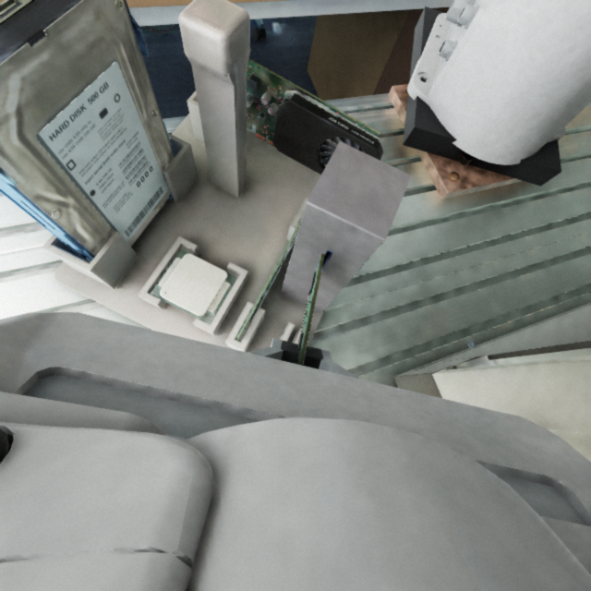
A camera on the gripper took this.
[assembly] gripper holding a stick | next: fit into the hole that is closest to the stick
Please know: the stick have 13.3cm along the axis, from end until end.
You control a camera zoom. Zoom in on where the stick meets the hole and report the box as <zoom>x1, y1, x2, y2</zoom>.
<zoom>180, 200, 340, 360</zoom>
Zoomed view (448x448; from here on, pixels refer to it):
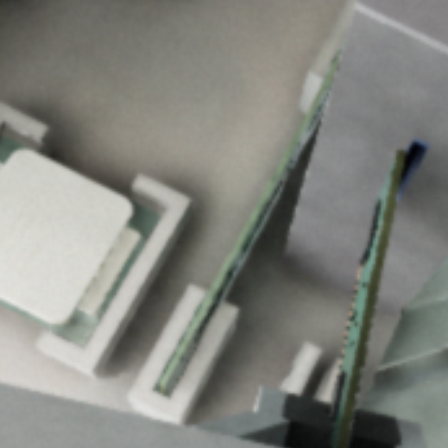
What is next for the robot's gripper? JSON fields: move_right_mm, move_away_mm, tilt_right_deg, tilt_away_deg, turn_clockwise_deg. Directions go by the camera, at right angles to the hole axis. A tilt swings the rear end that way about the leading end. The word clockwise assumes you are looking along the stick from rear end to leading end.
{"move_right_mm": 2.1, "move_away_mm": 2.7, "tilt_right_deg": -13, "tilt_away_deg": 0, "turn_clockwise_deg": 0}
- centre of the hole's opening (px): [401, 176]
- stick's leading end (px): [387, 182]
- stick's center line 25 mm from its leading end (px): [364, 292]
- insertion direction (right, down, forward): [0.42, -0.84, 0.34]
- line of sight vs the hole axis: 63°
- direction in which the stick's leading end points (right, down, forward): [0.21, -0.92, 0.34]
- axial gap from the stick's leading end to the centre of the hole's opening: 4.0 mm
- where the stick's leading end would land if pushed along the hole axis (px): [395, 167]
